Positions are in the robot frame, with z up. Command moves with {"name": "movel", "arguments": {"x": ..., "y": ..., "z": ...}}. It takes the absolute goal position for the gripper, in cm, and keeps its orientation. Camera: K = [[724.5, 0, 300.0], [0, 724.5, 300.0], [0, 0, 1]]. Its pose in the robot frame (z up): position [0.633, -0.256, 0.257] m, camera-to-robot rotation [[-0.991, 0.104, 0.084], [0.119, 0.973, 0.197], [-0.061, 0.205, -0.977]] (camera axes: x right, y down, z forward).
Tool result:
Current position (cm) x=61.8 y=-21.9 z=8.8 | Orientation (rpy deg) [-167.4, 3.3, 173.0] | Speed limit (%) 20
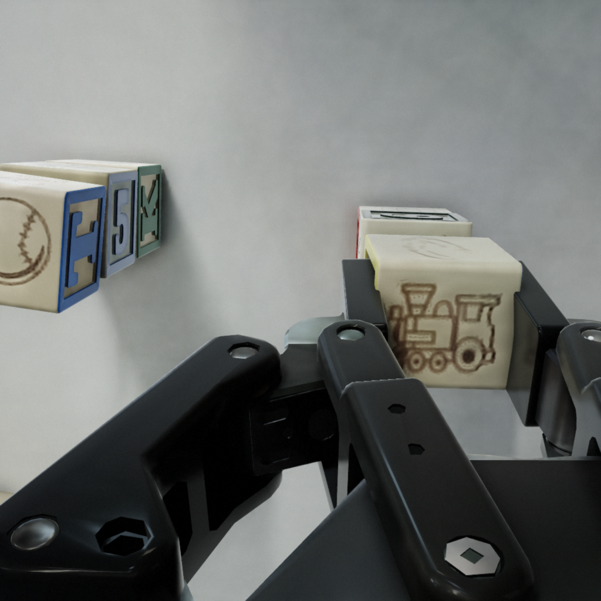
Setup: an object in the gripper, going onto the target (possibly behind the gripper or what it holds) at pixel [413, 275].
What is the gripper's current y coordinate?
-21.9

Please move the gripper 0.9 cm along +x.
{"name": "movel", "arguments": {"x": 62.7, "y": -21.9, "z": 8.8}}

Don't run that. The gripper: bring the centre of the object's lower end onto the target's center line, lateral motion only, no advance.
{"name": "movel", "arguments": {"x": 61.8, "y": -21.9, "z": 8.8}}
